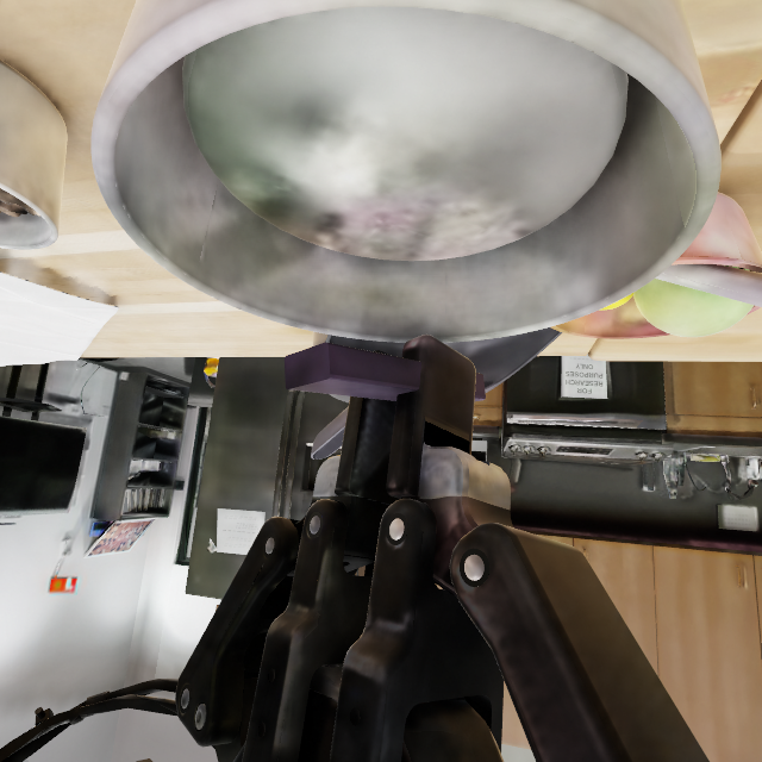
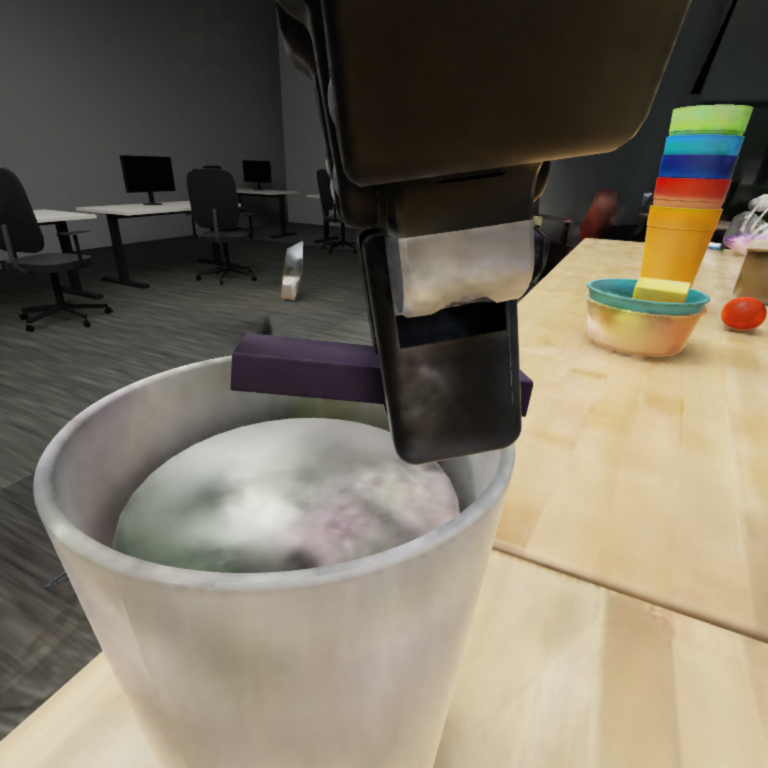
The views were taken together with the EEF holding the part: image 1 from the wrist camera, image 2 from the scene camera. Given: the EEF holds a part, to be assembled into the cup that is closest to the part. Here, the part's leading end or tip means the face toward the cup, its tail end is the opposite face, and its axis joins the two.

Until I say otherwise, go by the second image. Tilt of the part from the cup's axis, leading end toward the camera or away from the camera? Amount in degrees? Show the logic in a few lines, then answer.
If it were straight, the part would be seen about 65° from end-on
It's seen about 70° from end-on
Its tail end leans 70 - 65 = 5° away from the camera, so its leading end points toward the camera
Answer: 5° toward
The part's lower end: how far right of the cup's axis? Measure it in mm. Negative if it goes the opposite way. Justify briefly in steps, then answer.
Leading end at [379, 391], cup at [293, 420]
Gap along the axis ≈ 15.1 mm
Pushed straight in, it lands at [377, 457]
Its miss has a component of 83.6 px right
Scale that way ≈ 4.57 px/mm
Offset = 83.6 / 4.57 = 18.3 mm
Answer: 18.3
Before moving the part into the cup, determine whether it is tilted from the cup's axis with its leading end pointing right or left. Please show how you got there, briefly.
Leading end at [379, 391]
10 mm back along its center line: [386, 341]
If it were straight, that would be at [381, 342]
The difference has a component of 5.5 px right
At about 5.35 px/mm, that's 5.5 / 5.35 = 1.0 mm
Its tail end leans asin(1.0 / 10) = 6° that way, so its leading end points left
Answer: Left
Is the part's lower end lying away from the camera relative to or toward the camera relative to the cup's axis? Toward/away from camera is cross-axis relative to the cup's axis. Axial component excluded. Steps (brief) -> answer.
The second image: leading end at [379, 391], cup at [293, 420]
The first image: leading end at [396, 365], cup at [397, 256]
Let g be the gap along the axis, d the offset away from the second image's camera, and s the offset to the right in the second image
s ≈ 18.3 mm
In the second image it looks 4.6 mm out along the axis: 0.88 g + 0.47 d - 0.04 s = 4.6
In the first image it looks 24.8 mm out along the axis: 0.89 g - 0.33 d + 0.32 s = 24.8
Solving: g = 15.0 mm, d = -16.8 mm
Answer: Toward
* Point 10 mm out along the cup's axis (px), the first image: [394, 306]
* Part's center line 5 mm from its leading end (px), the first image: [397, 386]
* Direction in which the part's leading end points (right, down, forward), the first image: [-0.06, -0.98, 0.19]
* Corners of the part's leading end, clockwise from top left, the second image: [245, 366], [502, 391], [525, 418], [229, 391]
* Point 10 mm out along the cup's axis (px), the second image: [291, 381]
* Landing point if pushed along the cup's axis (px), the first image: [400, 305]
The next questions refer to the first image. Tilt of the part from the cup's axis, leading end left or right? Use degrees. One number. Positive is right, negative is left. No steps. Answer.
-7
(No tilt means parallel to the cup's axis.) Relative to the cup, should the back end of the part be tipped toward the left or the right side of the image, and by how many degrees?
Toward the left side, 7 degrees
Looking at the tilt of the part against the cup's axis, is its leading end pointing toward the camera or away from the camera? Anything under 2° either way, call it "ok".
ok
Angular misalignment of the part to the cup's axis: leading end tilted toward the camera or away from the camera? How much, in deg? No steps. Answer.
1° toward
